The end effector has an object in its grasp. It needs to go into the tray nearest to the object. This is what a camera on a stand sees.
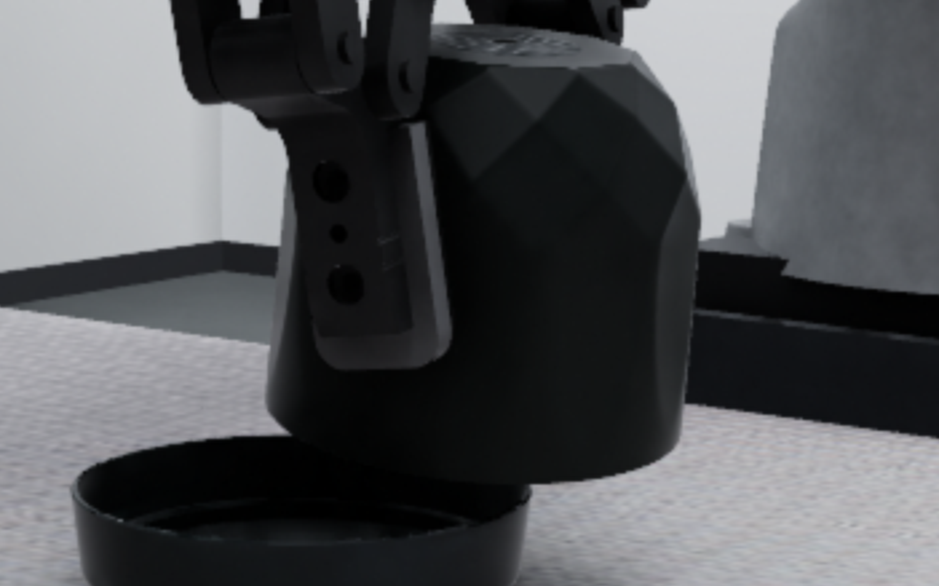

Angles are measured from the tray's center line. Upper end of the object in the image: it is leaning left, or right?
right

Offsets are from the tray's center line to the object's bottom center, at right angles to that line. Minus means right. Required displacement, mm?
30 mm

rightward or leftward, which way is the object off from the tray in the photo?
rightward

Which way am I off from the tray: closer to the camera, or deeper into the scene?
Deeper into the scene.

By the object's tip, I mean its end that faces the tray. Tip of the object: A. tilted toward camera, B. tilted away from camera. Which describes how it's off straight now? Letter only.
B

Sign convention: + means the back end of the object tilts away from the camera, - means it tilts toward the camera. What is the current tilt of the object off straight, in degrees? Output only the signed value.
-7
